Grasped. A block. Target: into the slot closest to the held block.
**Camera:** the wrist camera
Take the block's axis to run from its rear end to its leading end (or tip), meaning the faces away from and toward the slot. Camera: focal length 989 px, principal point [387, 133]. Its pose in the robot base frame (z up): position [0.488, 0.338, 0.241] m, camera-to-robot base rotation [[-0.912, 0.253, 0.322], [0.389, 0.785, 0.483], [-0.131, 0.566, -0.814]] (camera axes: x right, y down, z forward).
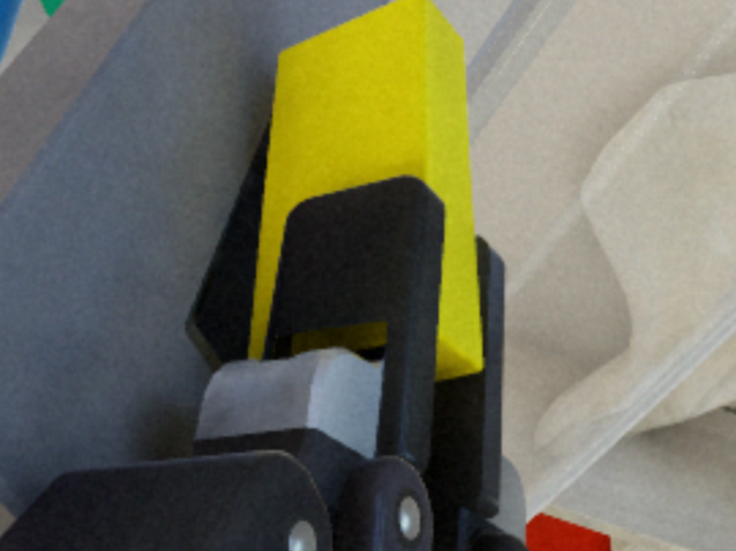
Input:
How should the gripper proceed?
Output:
Tilt the block's rear end 4° toward the bottom of the picture and 6° to the far side, pivoting on its leading end. Twist it 19° clockwise, as seen from its rear end. Move the block 0.0070 m to the far side. Then push it straight in.

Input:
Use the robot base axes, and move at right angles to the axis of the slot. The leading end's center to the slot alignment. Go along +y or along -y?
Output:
+y

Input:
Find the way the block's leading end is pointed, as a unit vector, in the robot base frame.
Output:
[0.99, 0.12, -0.05]

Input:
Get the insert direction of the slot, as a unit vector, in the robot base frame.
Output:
[1.00, 0.00, 0.00]

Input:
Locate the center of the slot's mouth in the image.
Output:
[275, 220]

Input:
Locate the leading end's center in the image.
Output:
[290, 217]

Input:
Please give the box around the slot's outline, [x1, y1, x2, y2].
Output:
[191, 73, 332, 411]

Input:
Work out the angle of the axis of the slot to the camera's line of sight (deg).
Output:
64

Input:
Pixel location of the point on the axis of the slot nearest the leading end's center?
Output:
[307, 212]

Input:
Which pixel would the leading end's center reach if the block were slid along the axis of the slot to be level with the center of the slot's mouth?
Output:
[256, 226]
